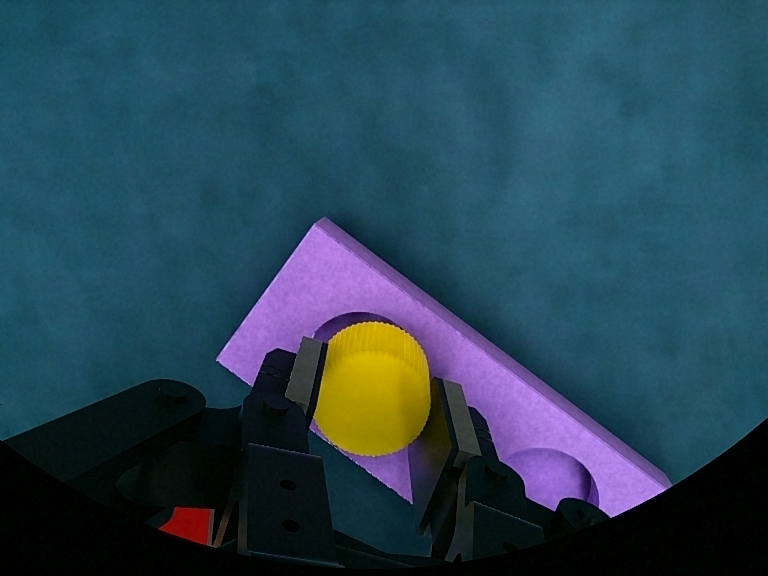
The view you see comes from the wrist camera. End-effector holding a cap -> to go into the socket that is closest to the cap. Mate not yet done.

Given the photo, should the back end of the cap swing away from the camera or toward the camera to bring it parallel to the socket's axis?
Toward
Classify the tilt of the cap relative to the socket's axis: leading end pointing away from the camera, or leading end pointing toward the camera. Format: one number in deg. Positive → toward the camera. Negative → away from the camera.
6.2
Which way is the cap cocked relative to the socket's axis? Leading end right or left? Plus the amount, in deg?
Left, 6.3°
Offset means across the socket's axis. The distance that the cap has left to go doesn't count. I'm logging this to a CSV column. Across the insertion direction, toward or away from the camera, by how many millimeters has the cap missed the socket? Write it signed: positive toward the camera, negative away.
1.6
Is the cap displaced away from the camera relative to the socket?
No
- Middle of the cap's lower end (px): [373, 372]
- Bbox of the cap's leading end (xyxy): [317, 320, 428, 420]
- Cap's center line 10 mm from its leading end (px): [371, 390]
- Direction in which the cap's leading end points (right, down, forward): [0.02, -0.34, 0.94]
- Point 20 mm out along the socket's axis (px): [351, 396]
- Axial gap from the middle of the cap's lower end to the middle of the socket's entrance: 3.1 mm
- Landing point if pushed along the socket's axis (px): [374, 368]
